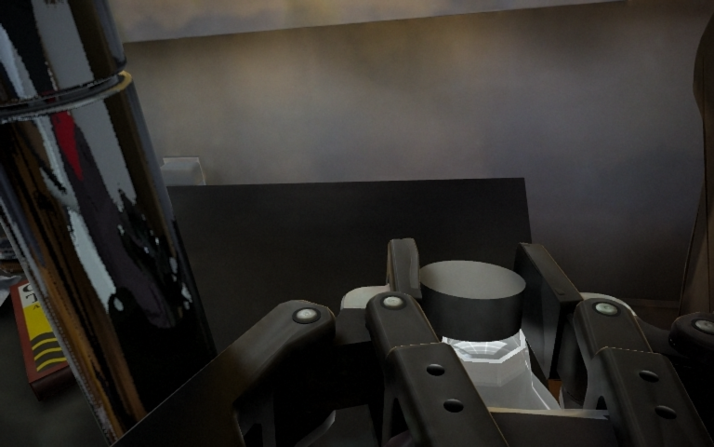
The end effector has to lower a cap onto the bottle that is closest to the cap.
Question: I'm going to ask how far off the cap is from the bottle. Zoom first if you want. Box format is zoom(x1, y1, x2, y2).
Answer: zoom(380, 220, 580, 420)
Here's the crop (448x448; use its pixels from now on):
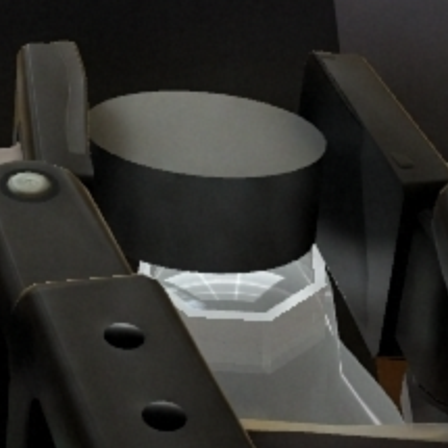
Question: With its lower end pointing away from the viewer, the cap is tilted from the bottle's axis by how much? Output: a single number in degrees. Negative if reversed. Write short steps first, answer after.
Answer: Lower end at [195, 219]
10 mm back along its center line: [201, 145]
If it were straight, that would be at [192, 155]
The difference has a component of 12.2 px away from the viewer
At about 4.8 px/mm, that's 12.2 / 4.8 = 2.5 mm
Its rear end leans asin(2.5 / 10) = 14° that way, so its lower end points toward the viewer
Answer: -14
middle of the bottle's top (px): [231, 255]
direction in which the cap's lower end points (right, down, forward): [-0.02, 0.96, 0.27]
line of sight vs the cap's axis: 66°
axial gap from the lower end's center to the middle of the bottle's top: 6.1 mm
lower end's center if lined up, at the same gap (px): [230, 218]
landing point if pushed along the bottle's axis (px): [196, 256]
